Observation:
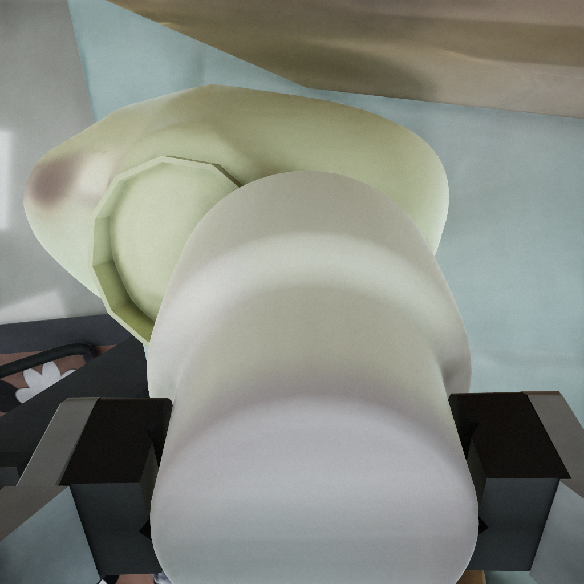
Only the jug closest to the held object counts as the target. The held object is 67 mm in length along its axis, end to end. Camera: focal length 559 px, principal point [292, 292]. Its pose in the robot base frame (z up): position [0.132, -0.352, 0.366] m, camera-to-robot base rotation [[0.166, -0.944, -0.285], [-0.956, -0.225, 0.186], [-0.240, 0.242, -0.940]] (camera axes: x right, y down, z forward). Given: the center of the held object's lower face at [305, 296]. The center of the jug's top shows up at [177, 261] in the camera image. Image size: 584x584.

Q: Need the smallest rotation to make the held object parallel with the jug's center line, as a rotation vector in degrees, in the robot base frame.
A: [-15, 8, 0]
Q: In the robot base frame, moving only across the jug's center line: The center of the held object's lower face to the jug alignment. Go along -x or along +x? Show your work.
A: Move right ≈ -35.0 mm, along [0.17, -0.99, 0.00]
Move down in the image ≈ -4.9 mm, along [-0.99, -0.17, 0.00]
x: -35.0 × 0.17 + -4.9 × -0.99 = -1.1 mm
Answer: -x
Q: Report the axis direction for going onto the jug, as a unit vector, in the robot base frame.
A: [0.00, 0.00, -1.00]
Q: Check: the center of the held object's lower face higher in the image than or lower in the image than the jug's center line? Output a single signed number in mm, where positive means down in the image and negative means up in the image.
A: 4.9
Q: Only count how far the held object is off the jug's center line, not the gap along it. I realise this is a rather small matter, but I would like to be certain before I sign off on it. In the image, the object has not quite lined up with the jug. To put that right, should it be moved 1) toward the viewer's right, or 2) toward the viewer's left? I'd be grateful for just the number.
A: 2
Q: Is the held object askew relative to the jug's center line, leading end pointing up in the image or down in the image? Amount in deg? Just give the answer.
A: Up, 10 deg
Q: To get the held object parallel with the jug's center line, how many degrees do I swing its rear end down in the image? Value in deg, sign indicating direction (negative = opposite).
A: -10
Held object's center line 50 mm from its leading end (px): [310, 445]
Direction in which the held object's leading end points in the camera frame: [0.01, -0.42, 0.91]
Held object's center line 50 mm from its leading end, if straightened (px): [228, 385]
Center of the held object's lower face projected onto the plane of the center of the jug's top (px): [313, 287]
